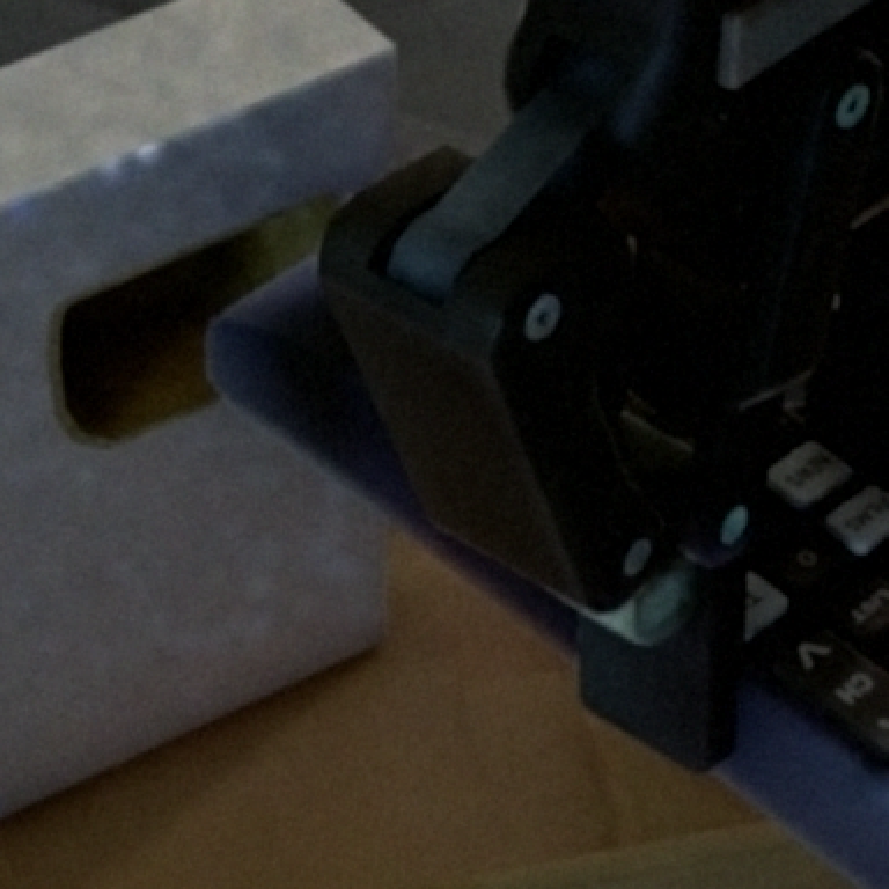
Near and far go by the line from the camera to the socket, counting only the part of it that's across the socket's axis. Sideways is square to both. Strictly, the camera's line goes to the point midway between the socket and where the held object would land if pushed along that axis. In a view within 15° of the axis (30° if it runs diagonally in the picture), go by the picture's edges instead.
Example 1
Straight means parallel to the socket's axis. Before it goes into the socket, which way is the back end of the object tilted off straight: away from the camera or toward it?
The back end is tilted 13.2° away from the camera.
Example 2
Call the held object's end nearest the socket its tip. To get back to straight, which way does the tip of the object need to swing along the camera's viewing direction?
Away from the camera
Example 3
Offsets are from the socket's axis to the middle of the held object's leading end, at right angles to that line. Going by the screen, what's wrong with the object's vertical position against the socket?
It's high
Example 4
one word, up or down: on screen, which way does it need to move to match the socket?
down
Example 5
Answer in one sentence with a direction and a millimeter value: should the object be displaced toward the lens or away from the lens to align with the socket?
It should be displaced 4.8 mm toward the lens.
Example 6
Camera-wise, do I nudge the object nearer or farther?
nearer
